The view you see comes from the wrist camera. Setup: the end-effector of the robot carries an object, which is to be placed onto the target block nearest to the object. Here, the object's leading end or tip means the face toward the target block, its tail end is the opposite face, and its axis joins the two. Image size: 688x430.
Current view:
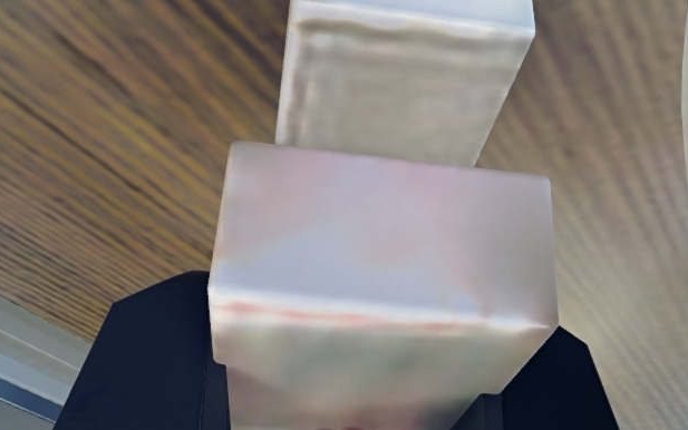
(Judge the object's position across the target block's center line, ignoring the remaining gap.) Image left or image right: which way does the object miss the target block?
Image left
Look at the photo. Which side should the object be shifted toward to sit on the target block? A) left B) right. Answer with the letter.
B
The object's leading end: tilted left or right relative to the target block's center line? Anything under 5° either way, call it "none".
none
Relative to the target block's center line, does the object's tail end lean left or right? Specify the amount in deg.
left, 1°
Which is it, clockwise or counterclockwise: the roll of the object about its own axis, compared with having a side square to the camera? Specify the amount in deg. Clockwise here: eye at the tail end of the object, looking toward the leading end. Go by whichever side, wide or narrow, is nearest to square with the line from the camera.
clockwise, 5°
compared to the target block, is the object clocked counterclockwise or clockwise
counterclockwise
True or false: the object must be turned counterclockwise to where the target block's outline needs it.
False
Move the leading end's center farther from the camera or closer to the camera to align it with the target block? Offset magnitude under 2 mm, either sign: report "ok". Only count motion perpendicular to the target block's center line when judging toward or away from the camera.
closer
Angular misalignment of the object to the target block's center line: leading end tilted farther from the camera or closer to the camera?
closer
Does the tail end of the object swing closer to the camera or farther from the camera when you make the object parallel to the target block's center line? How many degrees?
closer, 4°
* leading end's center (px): x=354, y=290
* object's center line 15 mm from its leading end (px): x=346, y=414
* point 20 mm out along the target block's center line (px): x=391, y=229
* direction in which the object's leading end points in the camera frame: [0.06, -0.87, 0.48]
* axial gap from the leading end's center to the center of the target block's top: 2.42 cm
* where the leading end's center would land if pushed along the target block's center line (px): x=360, y=131
